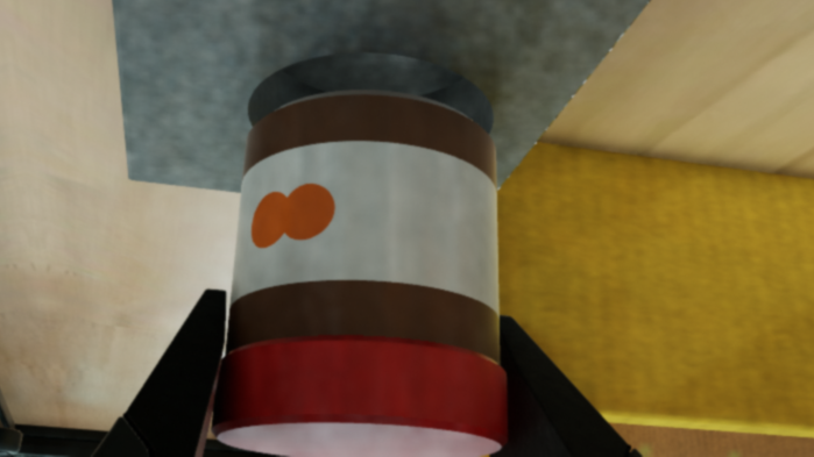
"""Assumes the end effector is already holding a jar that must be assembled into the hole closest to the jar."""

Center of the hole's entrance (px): [370, 121]
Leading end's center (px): [371, 145]
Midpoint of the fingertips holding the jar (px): [360, 305]
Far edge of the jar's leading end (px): [369, 192]
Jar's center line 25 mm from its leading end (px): [366, 279]
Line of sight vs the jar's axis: 64°
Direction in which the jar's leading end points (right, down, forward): [0.03, -0.93, 0.38]
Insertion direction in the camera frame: [0.03, -0.91, 0.41]
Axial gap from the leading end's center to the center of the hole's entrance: 6.5 mm
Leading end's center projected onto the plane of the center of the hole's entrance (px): [372, 113]
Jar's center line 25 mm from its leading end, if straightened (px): [365, 278]

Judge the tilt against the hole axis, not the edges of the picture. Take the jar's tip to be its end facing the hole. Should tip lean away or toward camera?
away

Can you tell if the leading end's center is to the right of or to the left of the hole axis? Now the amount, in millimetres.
0.3 mm right

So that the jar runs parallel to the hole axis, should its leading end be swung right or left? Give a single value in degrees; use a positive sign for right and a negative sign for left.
0
